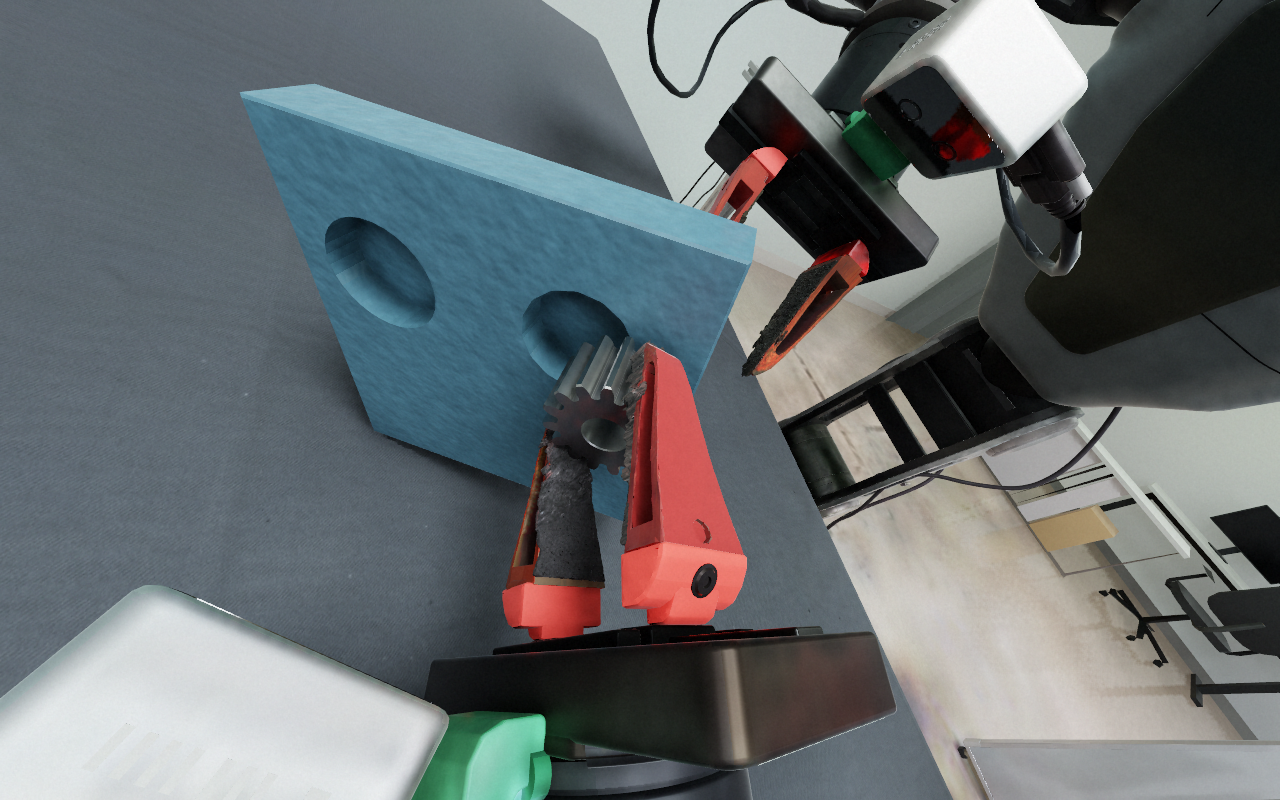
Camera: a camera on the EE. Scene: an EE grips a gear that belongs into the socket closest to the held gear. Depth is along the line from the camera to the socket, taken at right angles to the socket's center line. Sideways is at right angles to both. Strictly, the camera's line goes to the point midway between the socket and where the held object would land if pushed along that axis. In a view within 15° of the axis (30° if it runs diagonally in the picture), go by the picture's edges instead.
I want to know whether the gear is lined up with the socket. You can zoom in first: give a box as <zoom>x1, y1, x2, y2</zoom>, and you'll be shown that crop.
<zoom>480, 200, 820, 540</zoom>
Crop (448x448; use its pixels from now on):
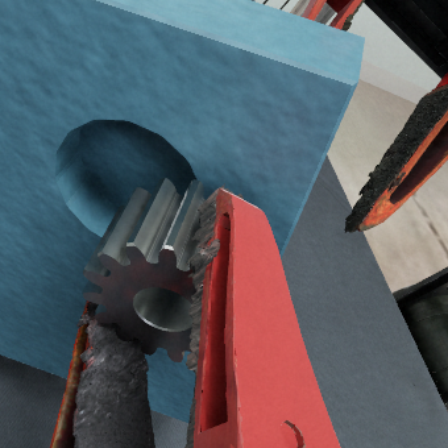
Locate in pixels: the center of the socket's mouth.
[127, 191]
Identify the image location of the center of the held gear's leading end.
[190, 241]
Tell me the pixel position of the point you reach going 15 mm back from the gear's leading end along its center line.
[175, 280]
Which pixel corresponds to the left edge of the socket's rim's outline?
[56, 151]
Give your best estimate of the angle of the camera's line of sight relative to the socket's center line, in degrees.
42
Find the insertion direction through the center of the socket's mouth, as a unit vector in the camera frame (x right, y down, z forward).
[0.26, -0.65, 0.71]
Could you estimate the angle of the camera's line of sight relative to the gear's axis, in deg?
44
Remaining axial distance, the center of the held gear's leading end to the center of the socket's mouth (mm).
5 mm
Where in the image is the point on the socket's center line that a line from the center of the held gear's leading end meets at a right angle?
[120, 202]
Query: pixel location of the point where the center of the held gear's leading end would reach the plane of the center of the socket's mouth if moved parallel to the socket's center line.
[195, 230]
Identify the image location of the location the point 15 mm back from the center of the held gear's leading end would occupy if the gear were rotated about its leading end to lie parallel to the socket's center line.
[173, 278]
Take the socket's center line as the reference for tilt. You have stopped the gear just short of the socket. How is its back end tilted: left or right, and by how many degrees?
Right, 3°
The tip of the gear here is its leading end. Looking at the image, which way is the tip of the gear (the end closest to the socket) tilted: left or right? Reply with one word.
left
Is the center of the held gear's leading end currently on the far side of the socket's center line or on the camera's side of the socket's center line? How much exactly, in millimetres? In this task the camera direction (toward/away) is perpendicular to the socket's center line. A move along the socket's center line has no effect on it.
0 mm
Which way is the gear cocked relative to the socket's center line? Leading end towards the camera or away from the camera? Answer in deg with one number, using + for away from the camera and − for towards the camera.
-1
